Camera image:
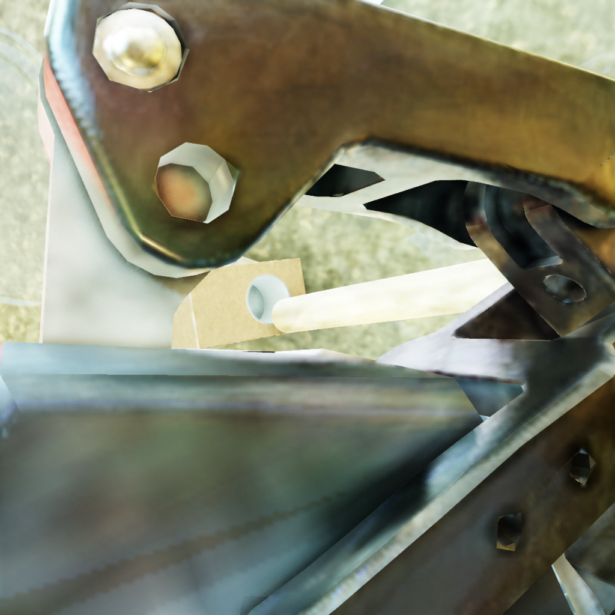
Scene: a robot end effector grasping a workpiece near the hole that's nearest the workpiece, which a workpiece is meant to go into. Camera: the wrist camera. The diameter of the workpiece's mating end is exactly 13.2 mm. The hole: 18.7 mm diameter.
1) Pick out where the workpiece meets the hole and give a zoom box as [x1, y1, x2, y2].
[210, 210, 360, 360]
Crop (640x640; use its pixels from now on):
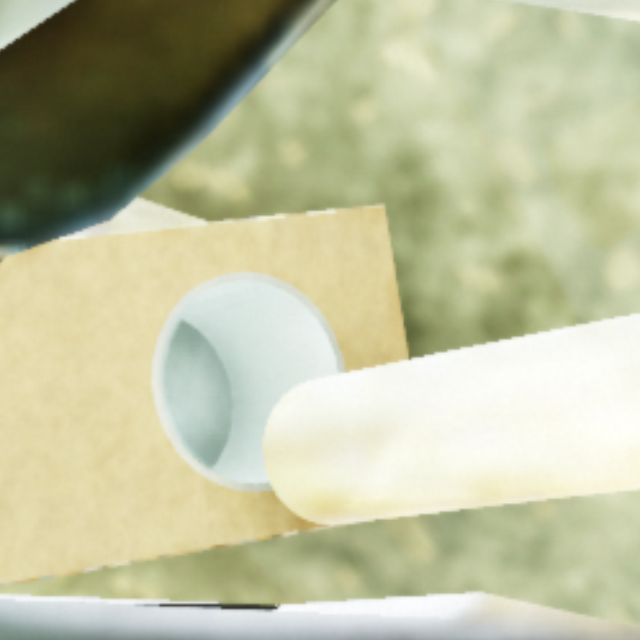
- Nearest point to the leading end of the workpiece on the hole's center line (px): (278, 376)
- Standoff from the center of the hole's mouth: 5 mm
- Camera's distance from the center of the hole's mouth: 24.4 cm
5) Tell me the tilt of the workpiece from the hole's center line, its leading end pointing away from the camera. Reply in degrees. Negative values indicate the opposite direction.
+1
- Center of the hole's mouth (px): (251, 381)
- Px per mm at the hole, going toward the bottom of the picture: 11.0
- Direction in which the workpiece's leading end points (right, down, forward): [-0.52, 0.09, 0.85]
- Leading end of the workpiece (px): (319, 453)
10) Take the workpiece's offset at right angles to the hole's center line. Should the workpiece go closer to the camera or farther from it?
Closer
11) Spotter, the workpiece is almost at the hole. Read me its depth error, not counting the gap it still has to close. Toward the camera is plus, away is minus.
-3 mm
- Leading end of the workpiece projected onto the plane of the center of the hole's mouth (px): (291, 457)
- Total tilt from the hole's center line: 1°
